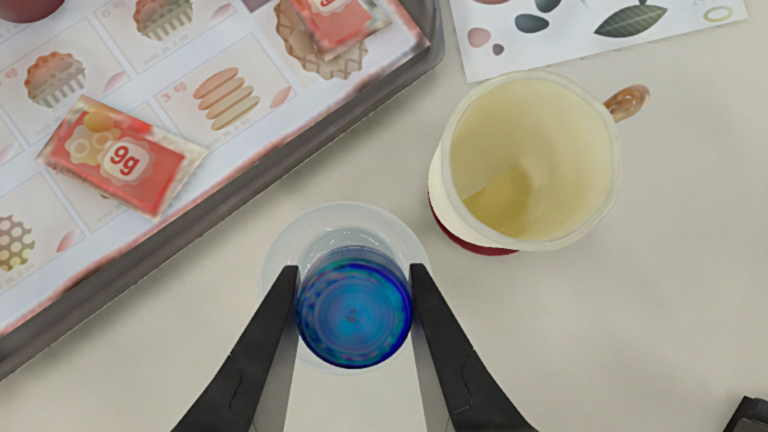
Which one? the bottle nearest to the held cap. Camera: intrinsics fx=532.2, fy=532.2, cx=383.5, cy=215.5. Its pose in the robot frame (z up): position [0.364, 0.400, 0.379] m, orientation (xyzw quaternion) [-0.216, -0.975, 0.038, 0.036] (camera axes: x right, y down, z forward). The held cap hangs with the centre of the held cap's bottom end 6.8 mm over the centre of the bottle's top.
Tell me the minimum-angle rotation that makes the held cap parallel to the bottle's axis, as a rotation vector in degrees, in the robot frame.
[15, -7, 0]

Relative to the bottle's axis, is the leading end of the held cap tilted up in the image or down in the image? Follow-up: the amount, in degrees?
16° up

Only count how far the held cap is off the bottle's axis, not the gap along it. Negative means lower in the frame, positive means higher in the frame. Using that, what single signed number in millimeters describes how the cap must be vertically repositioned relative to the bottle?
+2.0 mm

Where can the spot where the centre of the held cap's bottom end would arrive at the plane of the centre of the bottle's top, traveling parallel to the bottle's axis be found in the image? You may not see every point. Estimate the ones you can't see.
[355, 295]

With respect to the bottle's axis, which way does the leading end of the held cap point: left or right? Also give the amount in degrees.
1° right

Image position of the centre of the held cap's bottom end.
[355, 297]

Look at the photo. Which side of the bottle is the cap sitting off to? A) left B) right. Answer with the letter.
B

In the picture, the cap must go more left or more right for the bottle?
More left

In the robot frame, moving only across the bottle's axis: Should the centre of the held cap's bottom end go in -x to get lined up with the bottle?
no

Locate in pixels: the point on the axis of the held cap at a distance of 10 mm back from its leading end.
[354, 309]

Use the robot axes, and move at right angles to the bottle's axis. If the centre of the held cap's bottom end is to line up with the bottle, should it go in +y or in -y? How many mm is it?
3.3 mm -y

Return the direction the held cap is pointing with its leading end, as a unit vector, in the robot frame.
[-0.13, -0.25, -0.96]
